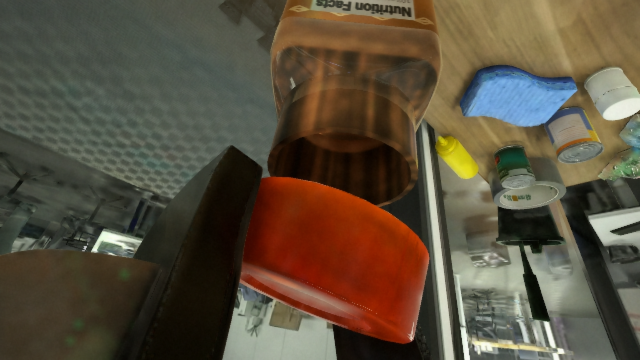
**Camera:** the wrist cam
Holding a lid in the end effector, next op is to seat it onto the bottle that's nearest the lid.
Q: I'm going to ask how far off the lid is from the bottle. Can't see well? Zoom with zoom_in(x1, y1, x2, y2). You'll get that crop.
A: zoom_in(180, 20, 510, 350)
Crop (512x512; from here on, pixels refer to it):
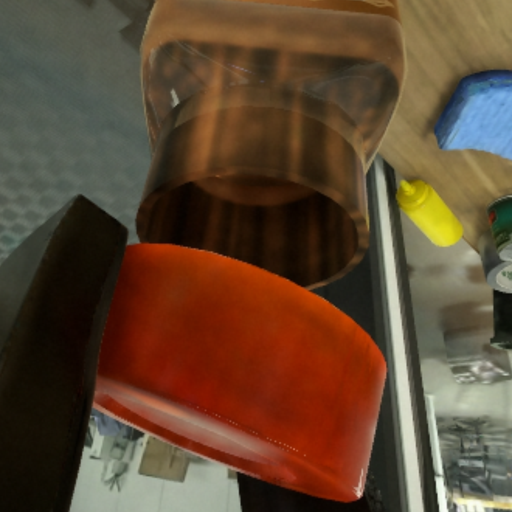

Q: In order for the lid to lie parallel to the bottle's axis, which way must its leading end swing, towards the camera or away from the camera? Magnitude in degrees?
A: towards, 1°

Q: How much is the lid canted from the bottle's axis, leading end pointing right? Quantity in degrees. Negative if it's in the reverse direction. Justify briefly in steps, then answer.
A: Leading end at x=227, y=333
10 mm back along its center line: x=203, y=399
If it were straight, that would be at x=219, y=403
The difference has a component of 16.9 px left
At about 7.33 px/mm, that's 16.9 / 7.33 = 2.3 mm
Its rear end leans asin(2.3 / 10) = 13° that way, so its leading end points right
So: 13

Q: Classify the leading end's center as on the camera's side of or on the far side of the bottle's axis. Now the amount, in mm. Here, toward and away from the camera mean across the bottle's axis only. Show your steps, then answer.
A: Leading end at x=227, y=333, bottle at x=247, y=245
Gap along the axis ≈ 14.6 mm
Pushed straight on, it lands at x=236, y=249
Its miss has a component of 5.8 px away from the camera
Scale that way ≈ 3.15 px/mm
Offset = 5.8 / 3.15 = 1.8 mm
So: far side, 1.8 mm
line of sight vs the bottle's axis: 58°
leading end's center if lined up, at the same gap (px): x=239, y=330
